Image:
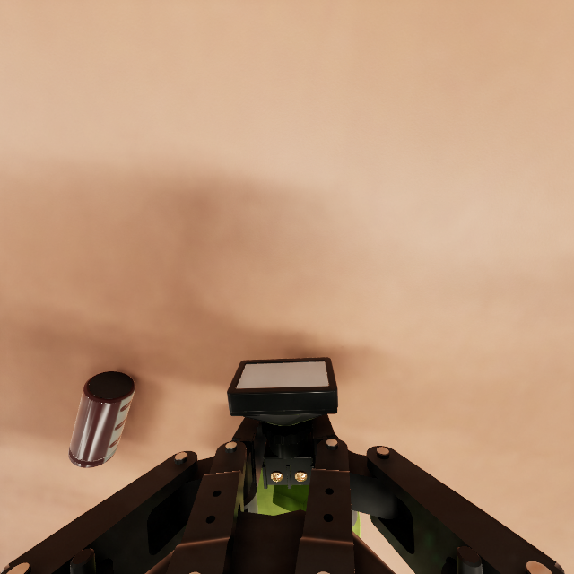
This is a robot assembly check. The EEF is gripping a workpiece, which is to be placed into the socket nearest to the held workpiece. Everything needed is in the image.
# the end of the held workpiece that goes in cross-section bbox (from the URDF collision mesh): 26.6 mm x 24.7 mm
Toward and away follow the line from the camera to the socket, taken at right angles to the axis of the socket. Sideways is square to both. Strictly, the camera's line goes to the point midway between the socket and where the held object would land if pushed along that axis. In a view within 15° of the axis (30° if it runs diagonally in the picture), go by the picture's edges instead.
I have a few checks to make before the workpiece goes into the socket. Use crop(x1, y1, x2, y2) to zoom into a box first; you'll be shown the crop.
crop(170, 364, 380, 574)
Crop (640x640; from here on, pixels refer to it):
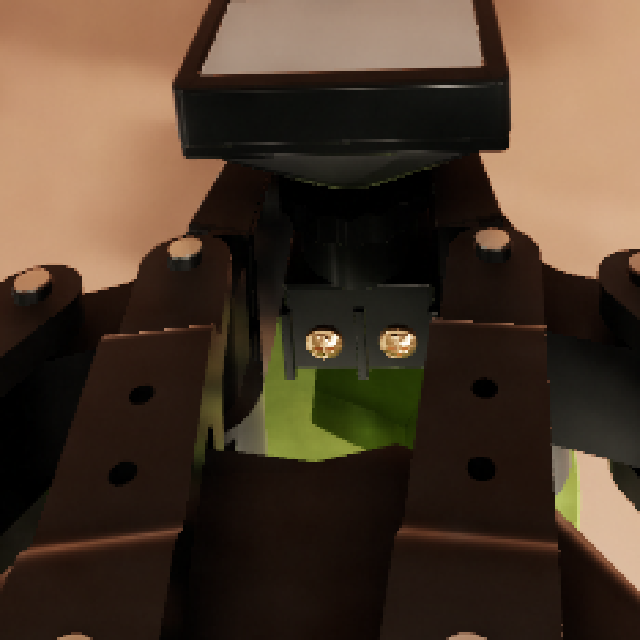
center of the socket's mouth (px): (389, 379)
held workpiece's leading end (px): (366, 322)
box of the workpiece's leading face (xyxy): [285, 270, 443, 381]
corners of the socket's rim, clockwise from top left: (323, 288), (455, 338), (466, 486), (310, 428)
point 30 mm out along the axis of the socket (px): (458, 262)
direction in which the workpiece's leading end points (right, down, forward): [0.06, 0.98, 0.21]
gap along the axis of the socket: 9.5 mm
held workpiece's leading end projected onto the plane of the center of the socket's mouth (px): (346, 358)
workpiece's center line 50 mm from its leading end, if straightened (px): (486, 110)
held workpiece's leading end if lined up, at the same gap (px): (410, 343)

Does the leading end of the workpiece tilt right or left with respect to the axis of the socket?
right

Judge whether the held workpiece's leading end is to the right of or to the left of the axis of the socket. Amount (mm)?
left, 8.3 mm

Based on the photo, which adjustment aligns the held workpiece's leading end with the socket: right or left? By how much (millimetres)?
right, 8.3 mm

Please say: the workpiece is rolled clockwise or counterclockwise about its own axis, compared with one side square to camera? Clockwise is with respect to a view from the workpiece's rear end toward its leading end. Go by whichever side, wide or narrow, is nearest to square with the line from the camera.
clockwise
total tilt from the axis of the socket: 27°
